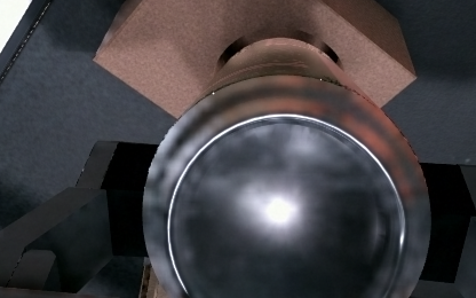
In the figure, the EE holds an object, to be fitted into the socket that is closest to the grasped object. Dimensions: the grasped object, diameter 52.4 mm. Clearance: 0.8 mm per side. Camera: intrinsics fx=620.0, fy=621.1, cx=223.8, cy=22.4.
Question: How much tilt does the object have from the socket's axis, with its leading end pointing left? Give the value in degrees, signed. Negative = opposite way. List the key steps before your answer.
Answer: Leading end at (280, 104)
50 mm back along its center line: (281, 131)
If it were straight, that would be at (278, 198)
The difference has a component of 1.1 px right
At about 3.26 px/mm, that's 1.1 / 3.26 = 0.3 mm
Its rear end leans asin(0.3 / 50) = 0° that way
So: 0
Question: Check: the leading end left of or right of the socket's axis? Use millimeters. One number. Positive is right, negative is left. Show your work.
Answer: Leading end at (280, 104), socket at (278, 86)
Gap along the axis ≈ 12.0 mm
Pushed straight in, it lands at (280, 87)
Its miss has a component of 1.7 px right
Scale that way ≈ 2.5 px/mm
Offset = 1.7 / 2.5 = 0.7 mm
So: 0.7
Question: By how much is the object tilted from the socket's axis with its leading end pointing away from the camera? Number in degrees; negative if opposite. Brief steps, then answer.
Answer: If it were straight, the object would be seen about 35° from end-on
It's seen about 9° from end-on
Its rear end leans 35 - 9 = 26° closer to the camera, so its leading end points farther from the camera
So: 26
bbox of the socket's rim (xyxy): [212, 27, 347, 140]
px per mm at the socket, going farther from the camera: 2.1
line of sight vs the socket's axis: 34 degrees
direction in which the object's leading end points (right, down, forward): [0.08, -0.03, 1.00]
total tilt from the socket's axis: 26 degrees
